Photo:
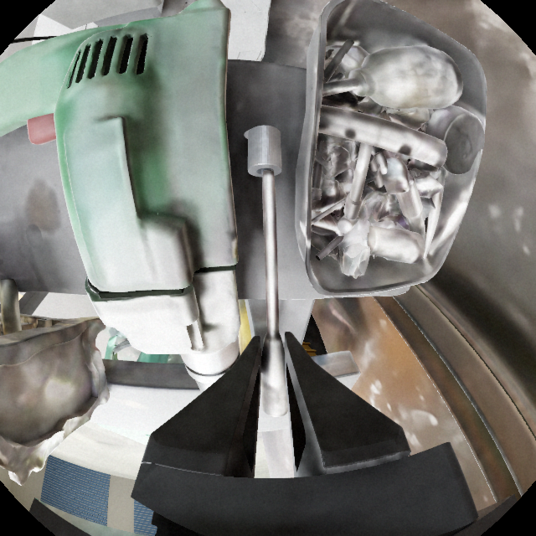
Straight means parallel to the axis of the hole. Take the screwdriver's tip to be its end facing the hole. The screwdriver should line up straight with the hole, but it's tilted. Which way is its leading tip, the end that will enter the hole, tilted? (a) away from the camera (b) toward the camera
b
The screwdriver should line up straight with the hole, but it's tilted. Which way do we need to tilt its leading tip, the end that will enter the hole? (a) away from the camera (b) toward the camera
a
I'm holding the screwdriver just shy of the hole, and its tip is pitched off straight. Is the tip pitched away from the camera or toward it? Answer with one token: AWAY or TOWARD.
TOWARD
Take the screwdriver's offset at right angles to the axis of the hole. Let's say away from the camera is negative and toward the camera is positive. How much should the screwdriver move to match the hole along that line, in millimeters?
-2 mm
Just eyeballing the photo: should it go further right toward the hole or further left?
It should go further left.
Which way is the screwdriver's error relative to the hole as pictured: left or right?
Right
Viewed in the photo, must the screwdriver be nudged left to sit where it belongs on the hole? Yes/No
Yes
